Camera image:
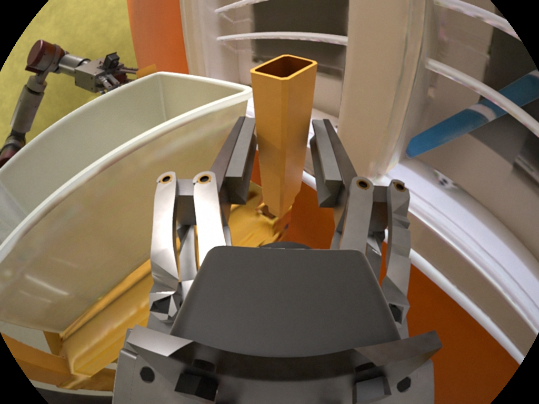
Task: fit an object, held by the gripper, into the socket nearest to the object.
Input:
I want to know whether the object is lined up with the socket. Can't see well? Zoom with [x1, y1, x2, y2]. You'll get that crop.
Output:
[200, 100, 360, 260]
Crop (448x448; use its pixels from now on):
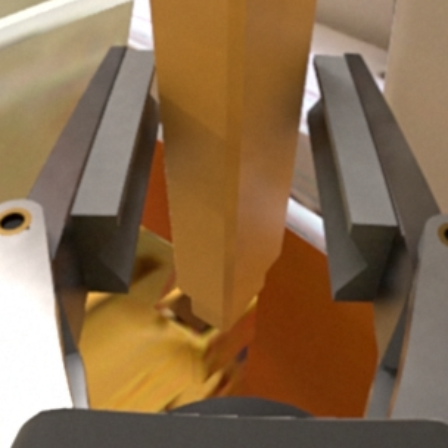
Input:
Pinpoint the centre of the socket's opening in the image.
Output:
x=205, y=298
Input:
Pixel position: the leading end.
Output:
x=228, y=296
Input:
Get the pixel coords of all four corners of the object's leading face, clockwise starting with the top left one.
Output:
x=230, y=261, x=266, y=282, x=225, y=334, x=189, y=311
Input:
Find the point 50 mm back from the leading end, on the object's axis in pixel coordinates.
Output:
x=231, y=210
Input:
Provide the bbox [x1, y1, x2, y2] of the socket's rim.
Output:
[164, 269, 245, 330]
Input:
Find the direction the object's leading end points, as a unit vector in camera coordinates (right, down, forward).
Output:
[0.03, 0.52, 0.85]
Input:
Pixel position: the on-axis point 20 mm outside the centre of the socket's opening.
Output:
x=204, y=260
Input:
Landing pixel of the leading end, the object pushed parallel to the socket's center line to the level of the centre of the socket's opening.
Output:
x=227, y=313
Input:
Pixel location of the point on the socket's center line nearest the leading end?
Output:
x=205, y=281
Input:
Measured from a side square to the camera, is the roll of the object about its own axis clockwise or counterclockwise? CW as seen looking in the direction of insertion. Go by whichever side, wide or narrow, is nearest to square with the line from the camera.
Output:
Clockwise
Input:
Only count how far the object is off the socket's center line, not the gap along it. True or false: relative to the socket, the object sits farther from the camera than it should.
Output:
False
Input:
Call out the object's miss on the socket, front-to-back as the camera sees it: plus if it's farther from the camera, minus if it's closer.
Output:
-8 mm
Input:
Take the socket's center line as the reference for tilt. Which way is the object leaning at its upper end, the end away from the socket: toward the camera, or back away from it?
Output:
Toward the camera
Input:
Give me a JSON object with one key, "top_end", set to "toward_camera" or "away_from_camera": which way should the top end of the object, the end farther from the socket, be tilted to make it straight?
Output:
{"top_end": "away_from_camera"}
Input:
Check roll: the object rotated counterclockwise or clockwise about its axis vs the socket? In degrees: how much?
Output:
Counterclockwise, 7 degrees
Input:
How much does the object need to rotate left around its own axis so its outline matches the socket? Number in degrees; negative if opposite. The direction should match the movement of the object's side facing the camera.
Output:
7
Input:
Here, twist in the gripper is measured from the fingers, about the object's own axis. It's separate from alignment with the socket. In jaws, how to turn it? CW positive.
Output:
-33°
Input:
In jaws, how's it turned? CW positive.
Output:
+33°
